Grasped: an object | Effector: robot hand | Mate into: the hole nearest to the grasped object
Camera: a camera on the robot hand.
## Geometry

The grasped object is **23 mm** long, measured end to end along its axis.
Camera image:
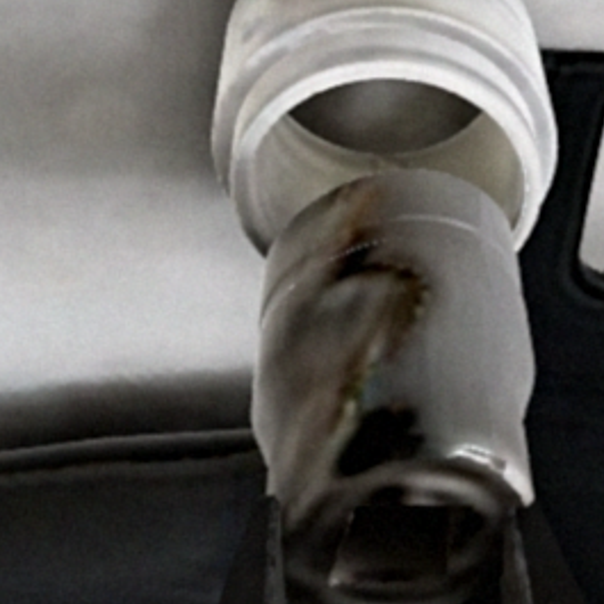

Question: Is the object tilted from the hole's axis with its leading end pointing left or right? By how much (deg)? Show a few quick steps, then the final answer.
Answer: Leading end at [385, 263]
20 mm back along its center line: [396, 493]
If it were straight, that would be at [397, 478]
The difference has a component of 2.0 px left
At about 15.98 px/mm, that's 2.0 / 15.98 = 0.1 mm
Its back end leans asin(0.1 / 20) = 0° that way
So: 0 deg

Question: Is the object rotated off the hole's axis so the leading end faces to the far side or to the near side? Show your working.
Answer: If it were straight, the object would be seen about 40° from end-on
It's seen about 44° from end-on
Its back end leans 44 - 40 = 4° to the far side, so its leading end points to the near side
So: near side

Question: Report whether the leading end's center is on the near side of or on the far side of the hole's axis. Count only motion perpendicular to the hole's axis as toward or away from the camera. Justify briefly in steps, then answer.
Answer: Leading end at [385, 263], hole at [386, 192]
Gap along the axis ≈ 2.7 mm
Pushed straight in, it lands at [383, 240]
Its miss has a component of 47.8 px to the far side
Scale that way ≈ 10.3 px/mm
Offset = 47.8 / 10.3 = 4.6 mm
So: far side
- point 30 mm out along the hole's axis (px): [407, 526]
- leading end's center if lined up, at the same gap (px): [387, 215]
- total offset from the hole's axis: 4.7 mm
